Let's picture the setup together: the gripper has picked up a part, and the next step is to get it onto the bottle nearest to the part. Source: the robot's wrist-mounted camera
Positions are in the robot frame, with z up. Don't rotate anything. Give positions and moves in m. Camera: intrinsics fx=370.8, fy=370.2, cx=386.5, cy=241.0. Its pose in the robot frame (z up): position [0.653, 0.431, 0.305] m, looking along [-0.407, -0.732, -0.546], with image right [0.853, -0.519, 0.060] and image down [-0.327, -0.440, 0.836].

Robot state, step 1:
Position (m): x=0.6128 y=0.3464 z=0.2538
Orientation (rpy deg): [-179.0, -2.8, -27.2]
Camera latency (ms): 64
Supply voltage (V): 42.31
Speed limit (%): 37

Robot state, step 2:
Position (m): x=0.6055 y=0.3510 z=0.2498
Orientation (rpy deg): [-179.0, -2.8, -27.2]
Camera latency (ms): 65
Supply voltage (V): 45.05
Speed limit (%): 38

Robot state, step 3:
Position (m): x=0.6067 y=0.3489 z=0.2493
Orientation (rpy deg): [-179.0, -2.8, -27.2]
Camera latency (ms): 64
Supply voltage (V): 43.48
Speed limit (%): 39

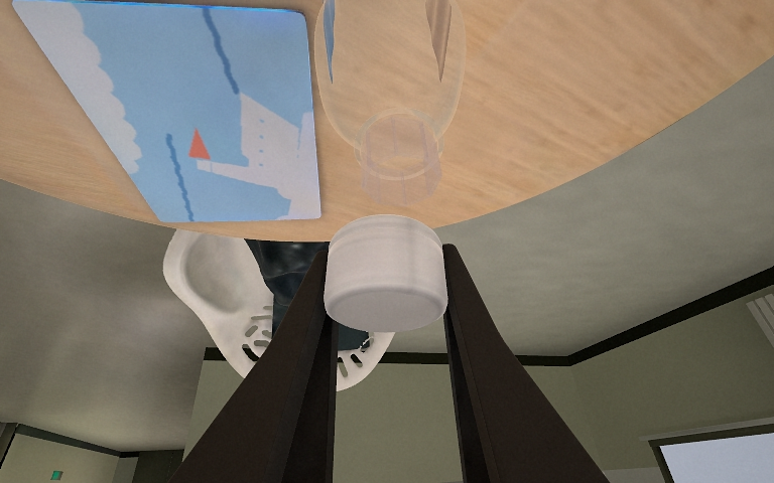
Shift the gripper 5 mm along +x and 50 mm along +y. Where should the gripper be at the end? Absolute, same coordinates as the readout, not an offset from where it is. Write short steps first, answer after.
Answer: Now at x=0.6067 y=0.3489 z=0.2493
Move by x=0.0050 y=0.0500 z=0.0000
x: 0.6067 + 0.0050 = 0.6117
y: 0.3489 + 0.0500 = 0.3989
z: 0.2493 + 0.0000 = 0.2493
Final answer: x=0.6117 y=0.3989 z=0.2493

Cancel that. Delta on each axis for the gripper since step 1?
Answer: x=-0.0061 y=0.0025 z=-0.0045
